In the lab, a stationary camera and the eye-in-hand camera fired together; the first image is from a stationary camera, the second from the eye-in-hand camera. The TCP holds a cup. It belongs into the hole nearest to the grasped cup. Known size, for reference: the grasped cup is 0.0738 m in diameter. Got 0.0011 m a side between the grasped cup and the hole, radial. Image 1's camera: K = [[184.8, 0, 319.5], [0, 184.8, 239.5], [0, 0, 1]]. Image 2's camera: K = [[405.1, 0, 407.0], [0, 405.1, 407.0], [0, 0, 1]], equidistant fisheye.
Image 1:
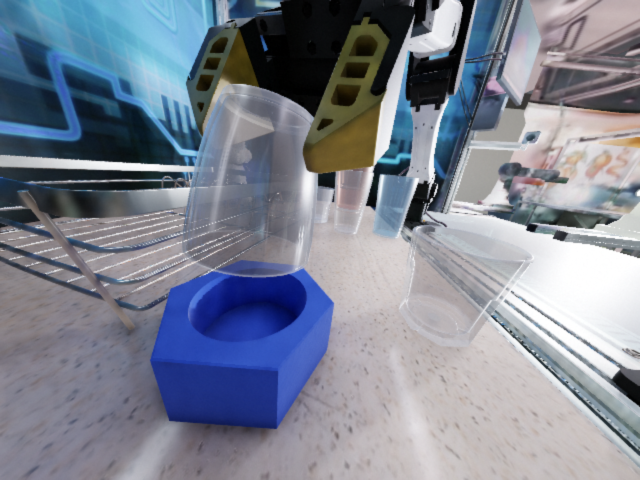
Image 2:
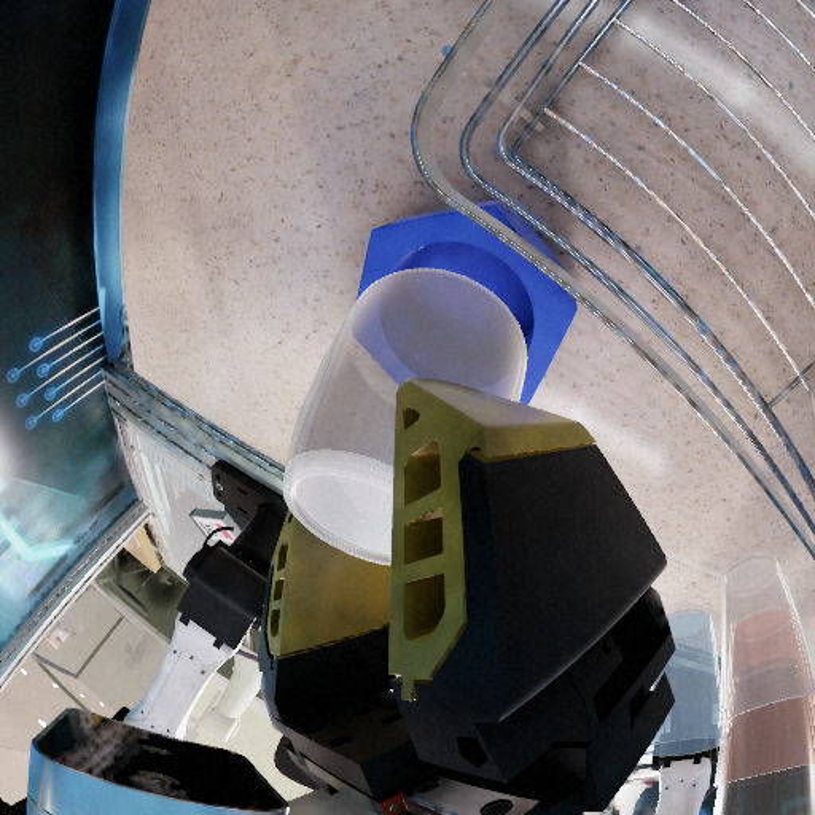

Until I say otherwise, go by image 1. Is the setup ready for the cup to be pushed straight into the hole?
Not yet. Tilt the cup's tail end 9 degrees to the left and 2 degrees nearer to the camera, pivoting on its leading end. Shift the cup 1 mm nearer to the camera. Then slide it straight in.
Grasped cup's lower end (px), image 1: (252, 248)
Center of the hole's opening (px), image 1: (253, 295)
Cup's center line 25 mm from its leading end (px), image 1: (258, 211)
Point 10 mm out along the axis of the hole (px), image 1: (252, 283)
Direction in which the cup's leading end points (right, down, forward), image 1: [-0.23, 0.94, 0.26]
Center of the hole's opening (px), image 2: (453, 320)
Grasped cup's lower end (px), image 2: (433, 353)
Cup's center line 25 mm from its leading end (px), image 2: (416, 393)
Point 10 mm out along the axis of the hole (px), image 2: (448, 328)
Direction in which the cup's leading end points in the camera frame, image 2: [0.29, -0.66, 0.70]
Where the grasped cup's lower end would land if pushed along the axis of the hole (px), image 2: (455, 321)
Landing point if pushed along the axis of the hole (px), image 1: (254, 294)
